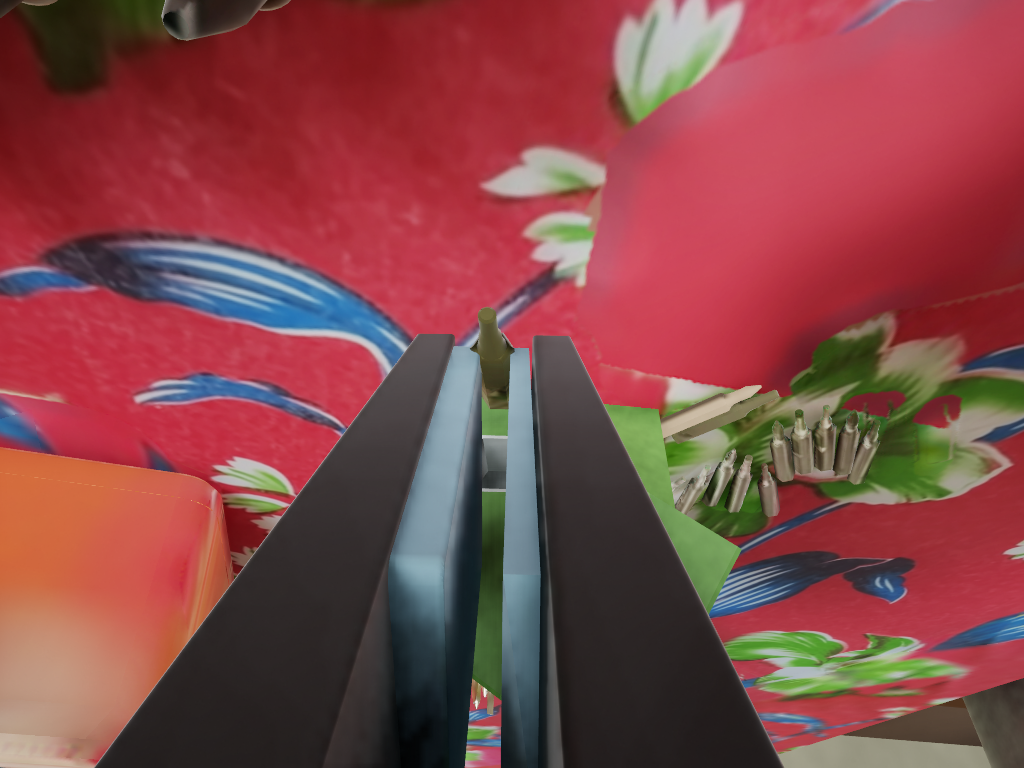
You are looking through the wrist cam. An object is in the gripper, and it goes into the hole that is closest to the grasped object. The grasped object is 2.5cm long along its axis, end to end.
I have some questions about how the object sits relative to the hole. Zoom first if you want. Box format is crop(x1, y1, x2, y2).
crop(420, 250, 750, 580)
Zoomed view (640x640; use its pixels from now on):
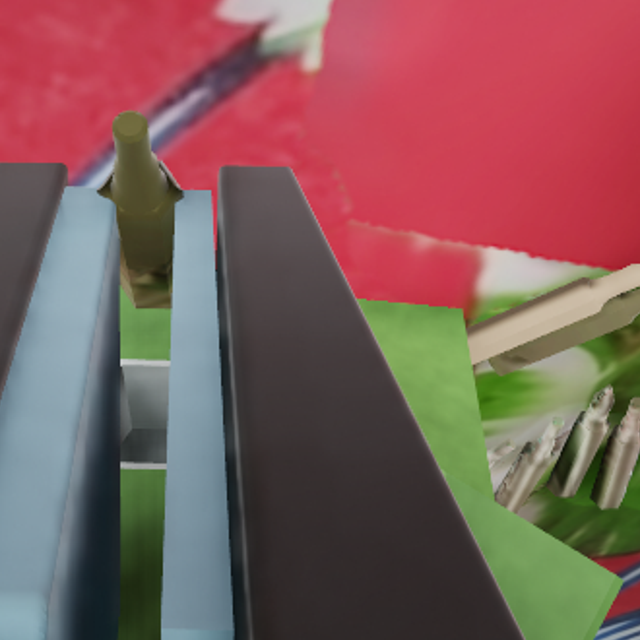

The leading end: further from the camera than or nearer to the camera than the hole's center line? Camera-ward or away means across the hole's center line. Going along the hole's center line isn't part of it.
Further

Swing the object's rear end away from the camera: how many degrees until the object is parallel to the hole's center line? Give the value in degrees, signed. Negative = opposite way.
8

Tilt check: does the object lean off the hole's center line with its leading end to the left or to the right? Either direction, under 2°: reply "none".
none
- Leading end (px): (154, 284)
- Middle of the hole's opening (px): (155, 413)
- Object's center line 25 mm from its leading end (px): (129, 124)
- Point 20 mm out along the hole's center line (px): (143, 303)
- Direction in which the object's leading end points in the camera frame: [0.03, 0.33, 0.94]
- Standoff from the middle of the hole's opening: 15 mm
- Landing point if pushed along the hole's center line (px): (161, 368)
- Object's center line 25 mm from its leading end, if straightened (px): (134, 62)
